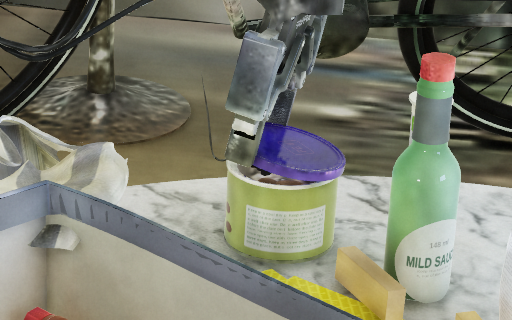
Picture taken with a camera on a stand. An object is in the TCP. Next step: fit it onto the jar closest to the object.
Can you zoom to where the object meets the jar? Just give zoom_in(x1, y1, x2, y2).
zoom_in(140, 10, 390, 260)
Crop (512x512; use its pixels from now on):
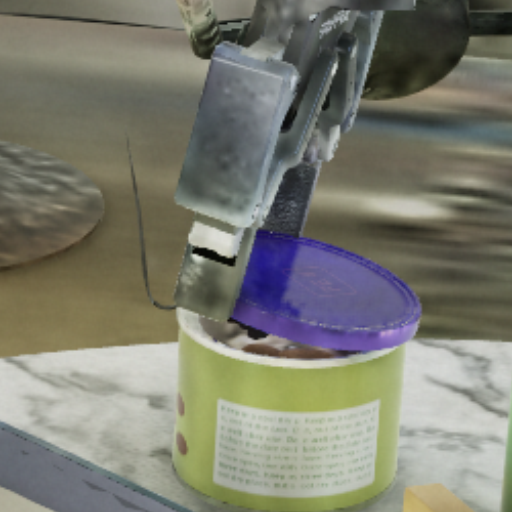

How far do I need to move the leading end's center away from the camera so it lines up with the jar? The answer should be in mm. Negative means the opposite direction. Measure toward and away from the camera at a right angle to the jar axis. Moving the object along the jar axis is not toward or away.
8

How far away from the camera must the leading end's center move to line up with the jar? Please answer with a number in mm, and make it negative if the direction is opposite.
8

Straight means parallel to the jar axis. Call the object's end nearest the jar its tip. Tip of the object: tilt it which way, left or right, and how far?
12° to the right

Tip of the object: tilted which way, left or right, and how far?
12° to the left

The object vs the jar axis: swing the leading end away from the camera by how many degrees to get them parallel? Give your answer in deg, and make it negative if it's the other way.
2

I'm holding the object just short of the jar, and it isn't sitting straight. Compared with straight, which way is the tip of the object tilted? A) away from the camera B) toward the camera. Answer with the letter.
B

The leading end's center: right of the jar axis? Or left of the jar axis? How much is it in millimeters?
2 mm right

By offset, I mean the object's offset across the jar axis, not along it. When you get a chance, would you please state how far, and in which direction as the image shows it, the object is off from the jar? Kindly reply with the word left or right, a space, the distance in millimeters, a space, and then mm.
right 2 mm

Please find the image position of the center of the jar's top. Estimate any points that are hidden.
[294, 310]

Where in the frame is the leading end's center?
[300, 297]

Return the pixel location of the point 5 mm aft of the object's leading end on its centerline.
[304, 284]

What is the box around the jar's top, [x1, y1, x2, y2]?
[177, 264, 412, 360]

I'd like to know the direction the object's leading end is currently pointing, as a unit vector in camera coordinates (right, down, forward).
[-0.25, 0.90, 0.36]

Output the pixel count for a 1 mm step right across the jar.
2.8

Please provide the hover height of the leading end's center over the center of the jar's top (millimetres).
9

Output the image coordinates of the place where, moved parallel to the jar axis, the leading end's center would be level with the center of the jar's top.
[299, 320]

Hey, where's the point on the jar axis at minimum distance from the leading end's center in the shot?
[295, 287]

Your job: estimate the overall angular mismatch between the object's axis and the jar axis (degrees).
12
